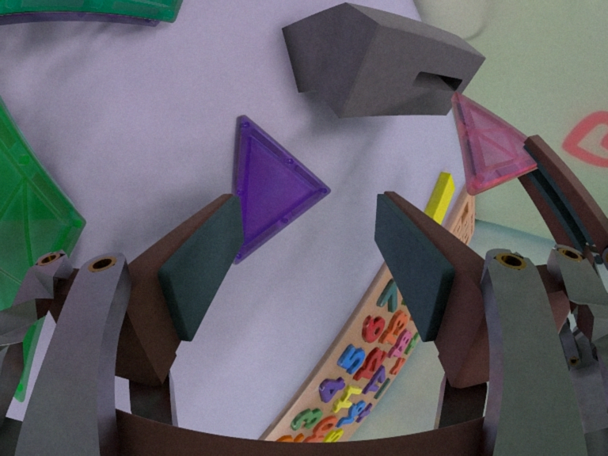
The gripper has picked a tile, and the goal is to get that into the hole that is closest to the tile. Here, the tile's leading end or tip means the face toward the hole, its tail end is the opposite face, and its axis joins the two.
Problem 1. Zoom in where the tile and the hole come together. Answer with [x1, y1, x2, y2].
[390, 30, 550, 190]
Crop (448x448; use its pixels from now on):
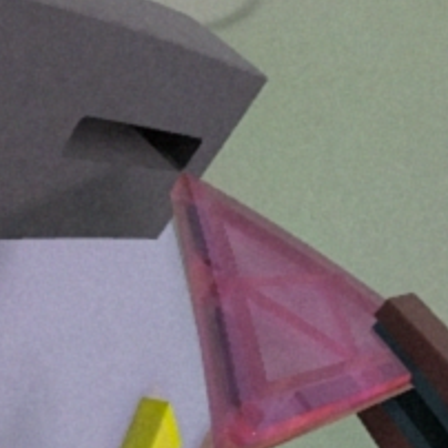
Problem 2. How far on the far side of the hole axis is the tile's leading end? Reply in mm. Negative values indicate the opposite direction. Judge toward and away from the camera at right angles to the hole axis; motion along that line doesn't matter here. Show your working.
Leading end at (177, 182), hole at (138, 146)
Gap along the axis ≈ 9.9 mm
Pushed straight in, it lands at (143, 149)
Its miss has a component of 5.9 px to the far side
Scale that way ≈ 2.65 px/mm
Offset = 5.9 / 2.65 = 2.2 mm
=> 2.2
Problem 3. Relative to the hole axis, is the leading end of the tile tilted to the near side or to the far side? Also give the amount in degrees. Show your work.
If it were straight, the tile would be seen about 64° from end-on
It's seen about 63° from end-on
Its tail end leans 64 - 63 = 1° to the near side, so its leading end points to the far side
=> far side, 1°
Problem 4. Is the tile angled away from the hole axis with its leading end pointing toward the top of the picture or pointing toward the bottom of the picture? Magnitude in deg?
down, 3°
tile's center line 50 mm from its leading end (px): (369, 383)
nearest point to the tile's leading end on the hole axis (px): (172, 180)
